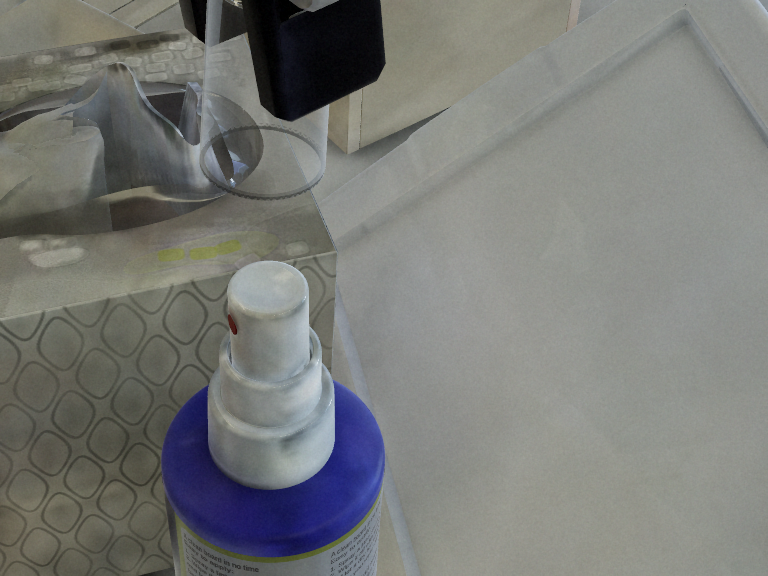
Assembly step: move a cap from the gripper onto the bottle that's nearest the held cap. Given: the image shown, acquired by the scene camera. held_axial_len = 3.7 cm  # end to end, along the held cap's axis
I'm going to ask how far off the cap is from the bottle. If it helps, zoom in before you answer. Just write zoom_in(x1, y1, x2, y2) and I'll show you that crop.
zoom_in(40, 0, 400, 360)
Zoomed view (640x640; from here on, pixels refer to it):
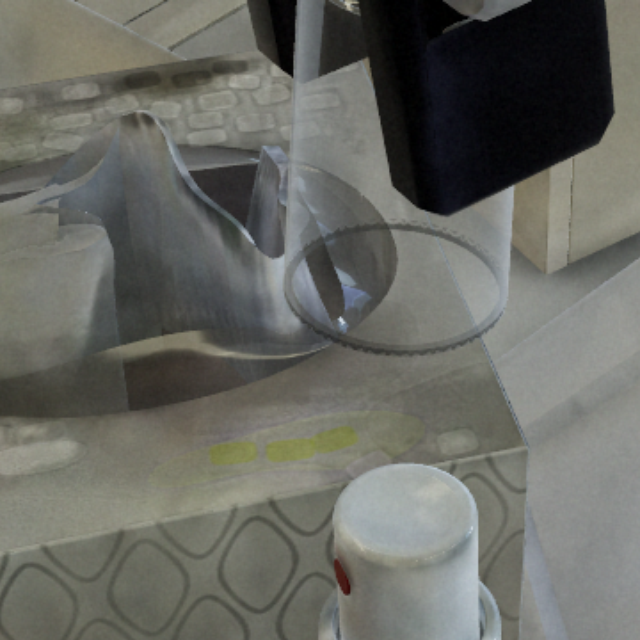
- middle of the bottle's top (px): [405, 509]
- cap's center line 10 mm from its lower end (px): [400, 207]
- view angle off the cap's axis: 54.3°
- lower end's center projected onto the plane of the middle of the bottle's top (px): [403, 490]
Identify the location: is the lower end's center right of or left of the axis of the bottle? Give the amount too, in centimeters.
0.0 cm
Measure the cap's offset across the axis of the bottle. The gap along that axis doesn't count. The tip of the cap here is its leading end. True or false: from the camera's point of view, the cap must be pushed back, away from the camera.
False
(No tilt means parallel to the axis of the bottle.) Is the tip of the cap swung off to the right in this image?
No.
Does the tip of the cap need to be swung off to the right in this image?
Yes.
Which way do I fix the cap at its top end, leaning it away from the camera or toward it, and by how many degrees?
Toward the camera, 4.6°
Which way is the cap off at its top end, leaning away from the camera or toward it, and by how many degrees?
Away from the camera, 4.6°
